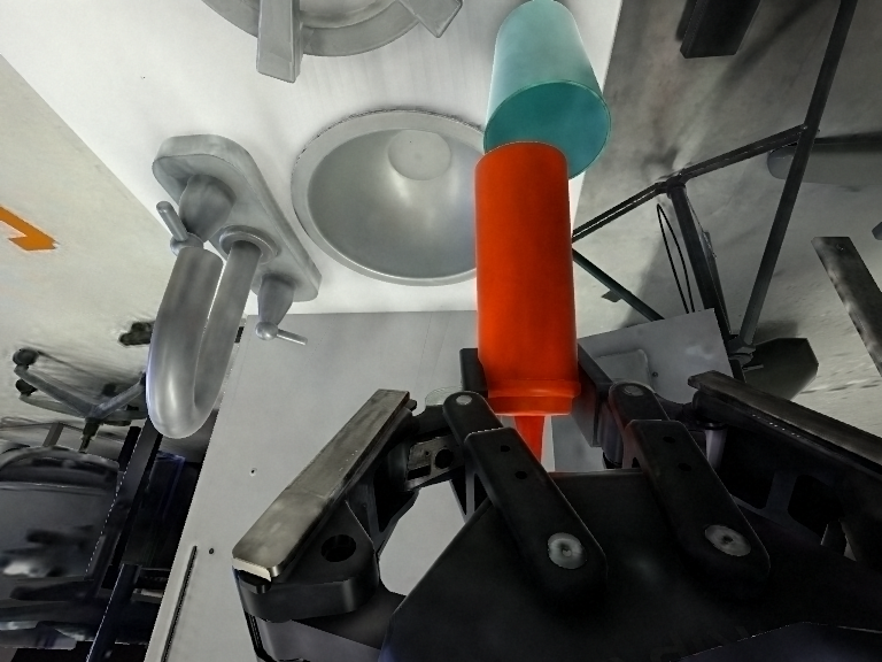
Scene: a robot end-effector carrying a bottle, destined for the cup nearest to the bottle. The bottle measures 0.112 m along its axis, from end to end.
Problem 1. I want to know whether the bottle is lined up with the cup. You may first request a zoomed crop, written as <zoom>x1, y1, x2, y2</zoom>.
<zoom>220, 0, 720, 500</zoom>
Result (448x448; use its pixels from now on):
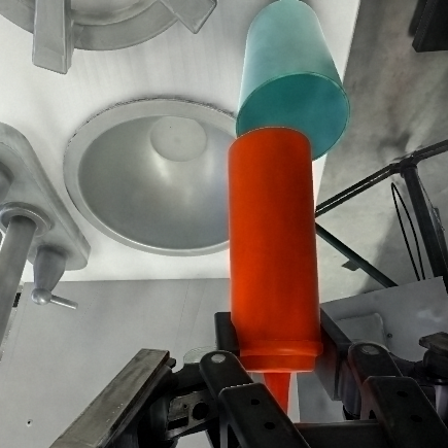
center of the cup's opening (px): [291, 125]
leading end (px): [268, 150]
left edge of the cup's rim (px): [238, 134]
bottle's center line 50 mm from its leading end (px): [272, 262]
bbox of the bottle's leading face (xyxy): [227, 125, 310, 171]
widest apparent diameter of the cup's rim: 112 px
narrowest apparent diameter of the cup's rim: 88 px
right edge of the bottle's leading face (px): [310, 145]
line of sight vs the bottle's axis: 58.4°
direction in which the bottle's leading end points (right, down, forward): [0.00, -0.98, 0.21]
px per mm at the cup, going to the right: 2.4
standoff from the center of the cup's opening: 13.3 mm
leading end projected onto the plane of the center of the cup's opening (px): [267, 129]
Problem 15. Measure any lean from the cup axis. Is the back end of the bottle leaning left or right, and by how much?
Left, 1.8°
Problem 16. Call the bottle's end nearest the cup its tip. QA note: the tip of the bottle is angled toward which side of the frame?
Right
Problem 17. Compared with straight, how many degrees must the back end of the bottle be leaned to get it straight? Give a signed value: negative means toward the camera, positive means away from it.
-16.7°
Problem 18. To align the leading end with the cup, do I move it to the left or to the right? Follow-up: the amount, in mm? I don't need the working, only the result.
right, 10.4 mm
